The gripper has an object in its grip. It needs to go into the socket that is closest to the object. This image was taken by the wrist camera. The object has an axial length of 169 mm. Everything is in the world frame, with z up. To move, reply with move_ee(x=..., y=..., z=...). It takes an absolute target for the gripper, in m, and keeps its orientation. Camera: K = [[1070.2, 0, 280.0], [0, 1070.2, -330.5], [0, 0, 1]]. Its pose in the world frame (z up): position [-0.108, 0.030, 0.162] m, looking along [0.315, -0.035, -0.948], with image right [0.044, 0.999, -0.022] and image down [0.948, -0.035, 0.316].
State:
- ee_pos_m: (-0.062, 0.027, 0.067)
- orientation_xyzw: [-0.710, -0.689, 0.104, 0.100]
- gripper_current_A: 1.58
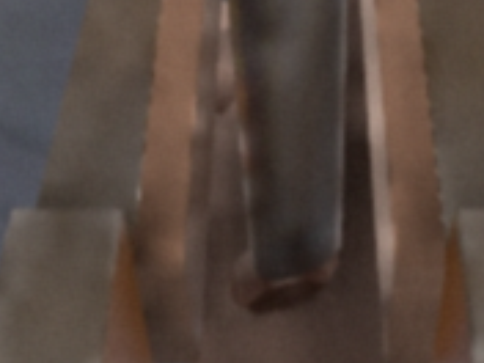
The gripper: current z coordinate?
0.067 m

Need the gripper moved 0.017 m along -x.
move_ee(x=-0.079, y=0.027, z=0.067)

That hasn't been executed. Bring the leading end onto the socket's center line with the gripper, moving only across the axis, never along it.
move_ee(x=-0.062, y=0.025, z=0.067)
